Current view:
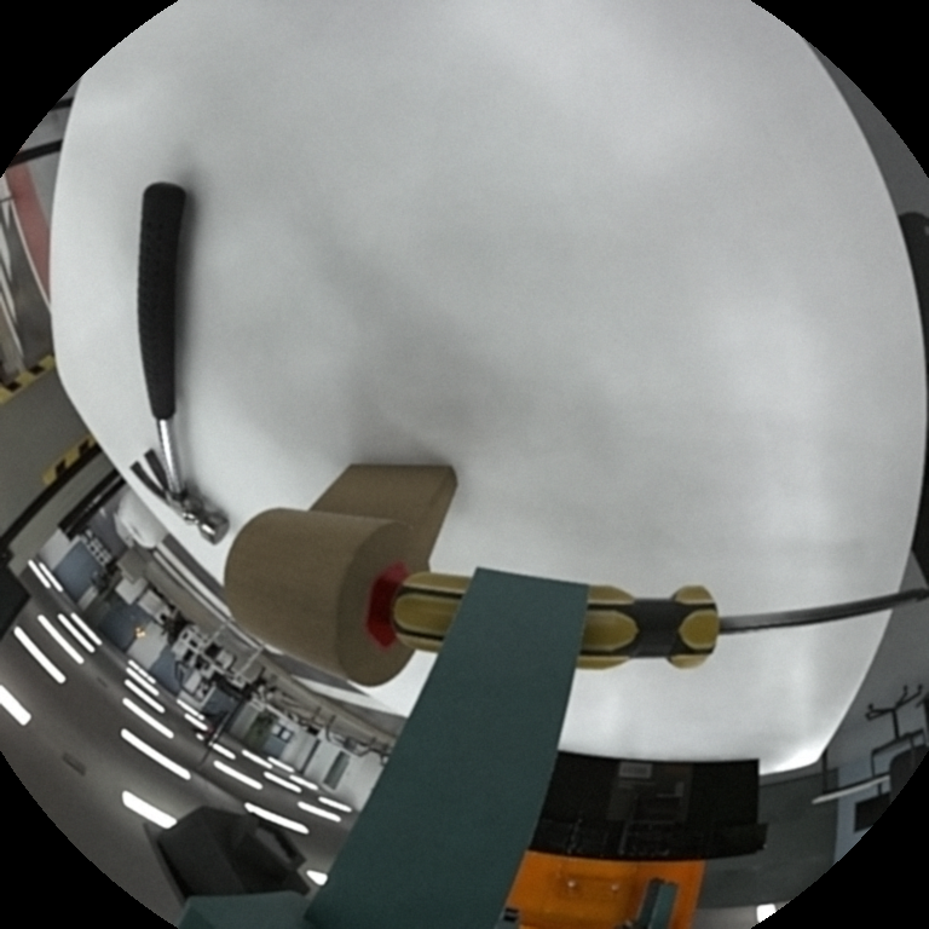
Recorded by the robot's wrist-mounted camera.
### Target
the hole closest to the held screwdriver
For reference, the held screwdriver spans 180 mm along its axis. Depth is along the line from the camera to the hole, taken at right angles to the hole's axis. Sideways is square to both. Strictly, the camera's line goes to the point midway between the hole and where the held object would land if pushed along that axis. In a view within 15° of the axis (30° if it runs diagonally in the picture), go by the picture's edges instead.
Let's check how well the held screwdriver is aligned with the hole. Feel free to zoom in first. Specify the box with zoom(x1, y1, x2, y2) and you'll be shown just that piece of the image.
zoom(260, 370, 700, 810)
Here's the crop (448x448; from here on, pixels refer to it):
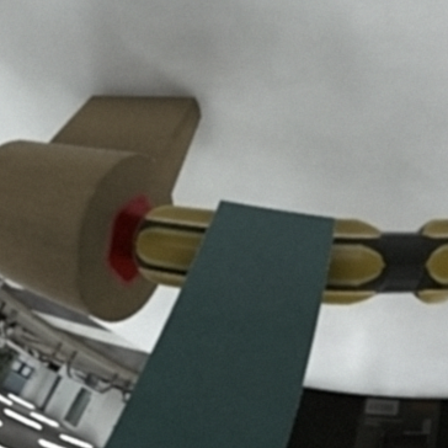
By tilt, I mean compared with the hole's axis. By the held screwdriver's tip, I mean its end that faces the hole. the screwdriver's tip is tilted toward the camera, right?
yes
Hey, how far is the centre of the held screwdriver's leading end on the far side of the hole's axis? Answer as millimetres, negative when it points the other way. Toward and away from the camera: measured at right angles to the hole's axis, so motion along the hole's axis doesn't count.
-8
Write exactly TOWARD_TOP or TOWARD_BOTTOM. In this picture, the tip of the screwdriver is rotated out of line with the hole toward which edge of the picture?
TOWARD_BOTTOM
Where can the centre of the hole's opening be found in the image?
(134, 240)
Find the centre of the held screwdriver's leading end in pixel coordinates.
(138, 240)
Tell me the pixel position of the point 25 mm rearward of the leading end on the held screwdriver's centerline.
(234, 254)
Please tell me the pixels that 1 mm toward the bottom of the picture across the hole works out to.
3.5
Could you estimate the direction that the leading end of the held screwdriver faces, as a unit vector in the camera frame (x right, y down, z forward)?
[-0.97, -0.03, 0.25]
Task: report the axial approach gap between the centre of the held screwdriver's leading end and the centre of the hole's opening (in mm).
6
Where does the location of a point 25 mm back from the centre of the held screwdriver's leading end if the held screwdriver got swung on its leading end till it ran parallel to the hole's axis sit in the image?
(230, 258)
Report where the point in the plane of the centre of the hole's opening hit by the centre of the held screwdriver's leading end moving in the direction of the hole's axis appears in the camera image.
(120, 236)
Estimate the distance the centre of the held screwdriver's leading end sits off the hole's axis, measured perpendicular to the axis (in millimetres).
8
